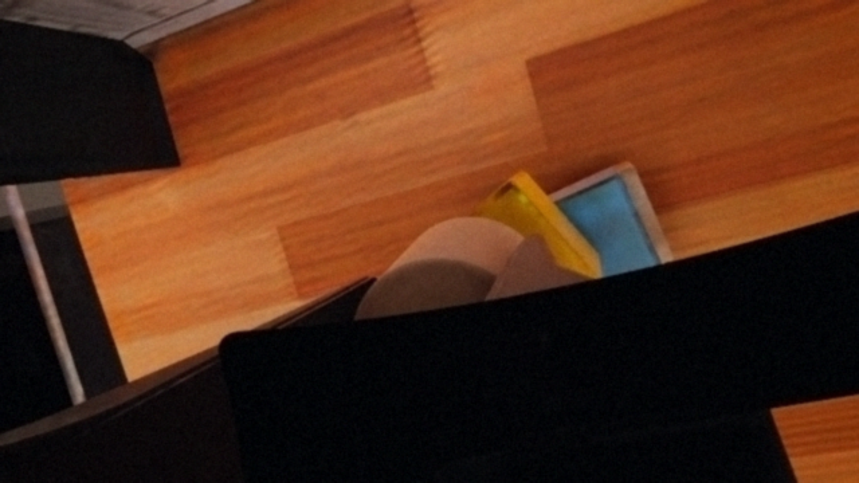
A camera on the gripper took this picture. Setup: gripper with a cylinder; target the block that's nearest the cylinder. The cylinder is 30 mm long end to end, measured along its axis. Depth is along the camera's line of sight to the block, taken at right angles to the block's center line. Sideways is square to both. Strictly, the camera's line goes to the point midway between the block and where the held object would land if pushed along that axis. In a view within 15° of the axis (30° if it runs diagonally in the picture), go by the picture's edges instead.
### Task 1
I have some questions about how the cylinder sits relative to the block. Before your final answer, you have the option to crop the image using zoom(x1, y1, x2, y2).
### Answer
zoom(340, 123, 700, 483)
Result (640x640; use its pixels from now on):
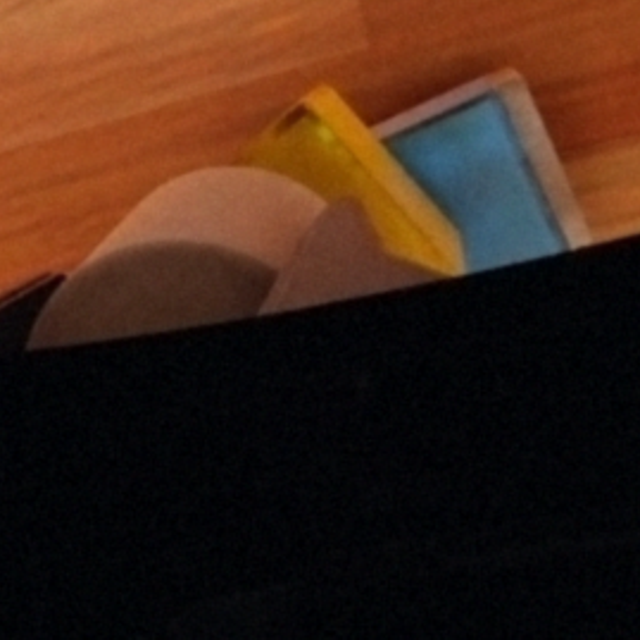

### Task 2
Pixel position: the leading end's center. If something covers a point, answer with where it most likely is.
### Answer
(237, 296)

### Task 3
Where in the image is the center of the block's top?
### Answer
(289, 273)

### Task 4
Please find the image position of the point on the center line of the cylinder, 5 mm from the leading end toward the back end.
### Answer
(229, 311)

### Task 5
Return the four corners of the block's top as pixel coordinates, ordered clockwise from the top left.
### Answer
(119, 259), (302, 97), (471, 289), (277, 440)

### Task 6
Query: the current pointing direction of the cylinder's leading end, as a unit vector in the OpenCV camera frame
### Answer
[0.22, -0.24, 0.95]

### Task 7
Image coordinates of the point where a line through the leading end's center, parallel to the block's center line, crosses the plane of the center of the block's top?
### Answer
(256, 268)

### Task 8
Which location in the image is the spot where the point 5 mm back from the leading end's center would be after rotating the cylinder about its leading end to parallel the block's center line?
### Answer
(228, 308)

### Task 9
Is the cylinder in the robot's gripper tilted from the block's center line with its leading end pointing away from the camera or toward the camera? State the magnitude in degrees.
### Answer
3° toward
